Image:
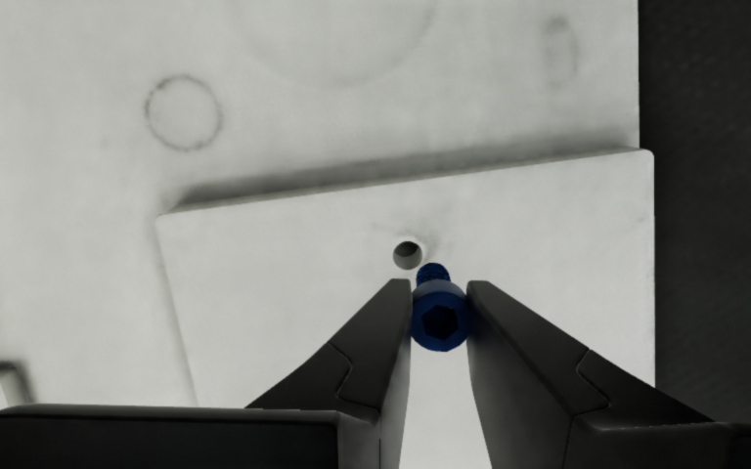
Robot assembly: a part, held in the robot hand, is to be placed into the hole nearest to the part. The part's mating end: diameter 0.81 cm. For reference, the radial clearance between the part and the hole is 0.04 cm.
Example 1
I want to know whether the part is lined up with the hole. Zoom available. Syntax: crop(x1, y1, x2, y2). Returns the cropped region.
crop(370, 190, 530, 350)
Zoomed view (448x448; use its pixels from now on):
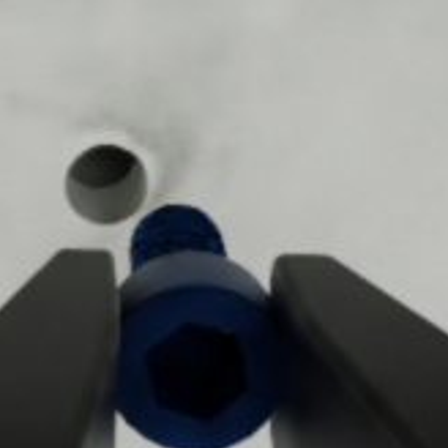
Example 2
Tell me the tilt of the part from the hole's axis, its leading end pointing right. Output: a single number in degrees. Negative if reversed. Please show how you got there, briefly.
Leading end at x=175, y=247
20 mm back along its center line: x=189, y=329
If it were straight, that would be at x=206, y=334
The difference has a component of 14.8 px left
At about 13.44 px/mm, that's 14.8 / 13.44 = 1.1 mm
Its rear end leans asin(1.1 / 20) = 3° that way, so its leading end points right
So: 3
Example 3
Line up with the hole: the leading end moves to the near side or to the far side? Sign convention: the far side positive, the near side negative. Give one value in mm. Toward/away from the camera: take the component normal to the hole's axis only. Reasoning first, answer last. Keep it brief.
Leading end at x=175, y=247, hole at x=106, y=184
Gap along the axis ≈ 33.2 mm
Pushed straight in, it lands at x=140, y=148
Its miss has a component of 25.6 px to the near side
Scale that way ≈ 8.76 px/mm
Offset = 25.6 / 8.76 = 2.9 mm
So: 2.9
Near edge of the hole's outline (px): x=95, y=146
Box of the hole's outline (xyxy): [66, 145, 147, 224]
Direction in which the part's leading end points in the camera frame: [0.05, -0.23, 0.97]
